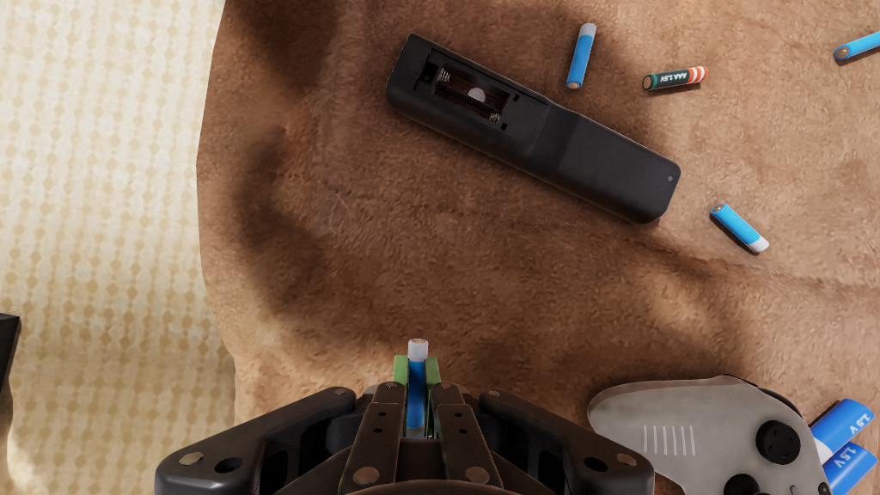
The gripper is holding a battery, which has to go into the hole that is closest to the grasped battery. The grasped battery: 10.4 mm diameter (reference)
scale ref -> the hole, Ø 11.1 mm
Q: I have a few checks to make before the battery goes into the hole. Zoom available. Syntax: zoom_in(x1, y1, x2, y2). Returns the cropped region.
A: zoom_in(360, 340, 460, 440)
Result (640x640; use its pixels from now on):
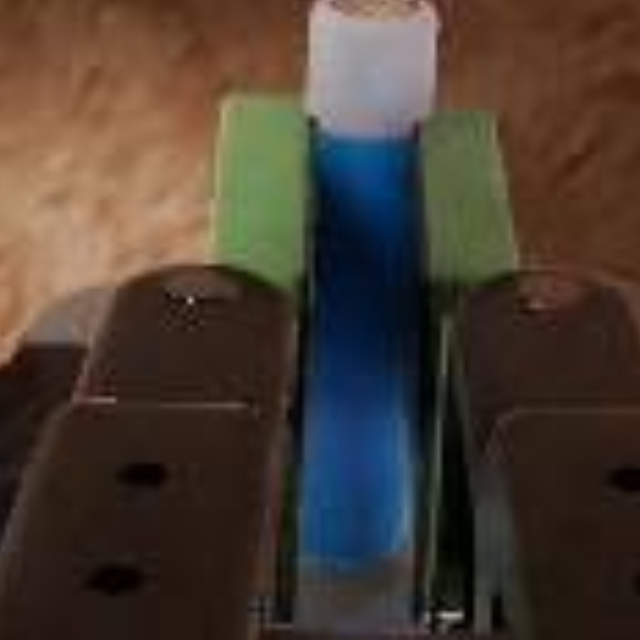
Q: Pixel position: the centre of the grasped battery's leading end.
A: [342, 547]
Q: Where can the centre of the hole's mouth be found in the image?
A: [340, 580]
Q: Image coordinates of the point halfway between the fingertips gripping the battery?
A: [360, 233]
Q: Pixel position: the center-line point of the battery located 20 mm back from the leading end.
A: [357, 302]
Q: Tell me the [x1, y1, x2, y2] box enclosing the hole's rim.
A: [271, 543, 409, 620]
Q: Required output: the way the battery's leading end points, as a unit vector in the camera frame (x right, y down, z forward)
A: [-0.06, 1.00, -0.02]
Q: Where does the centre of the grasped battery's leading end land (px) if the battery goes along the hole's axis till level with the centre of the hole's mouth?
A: [341, 559]
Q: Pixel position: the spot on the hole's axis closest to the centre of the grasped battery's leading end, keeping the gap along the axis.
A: [341, 568]
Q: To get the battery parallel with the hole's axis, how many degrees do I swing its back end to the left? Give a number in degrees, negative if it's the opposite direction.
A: -1.1
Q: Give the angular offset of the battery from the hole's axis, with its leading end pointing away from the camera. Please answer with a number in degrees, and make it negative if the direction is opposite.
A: -0.3
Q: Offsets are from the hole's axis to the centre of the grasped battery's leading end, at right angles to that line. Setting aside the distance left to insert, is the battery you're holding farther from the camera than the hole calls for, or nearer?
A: Farther
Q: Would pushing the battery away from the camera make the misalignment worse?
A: Yes
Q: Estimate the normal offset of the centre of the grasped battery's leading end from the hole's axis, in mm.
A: 3.1
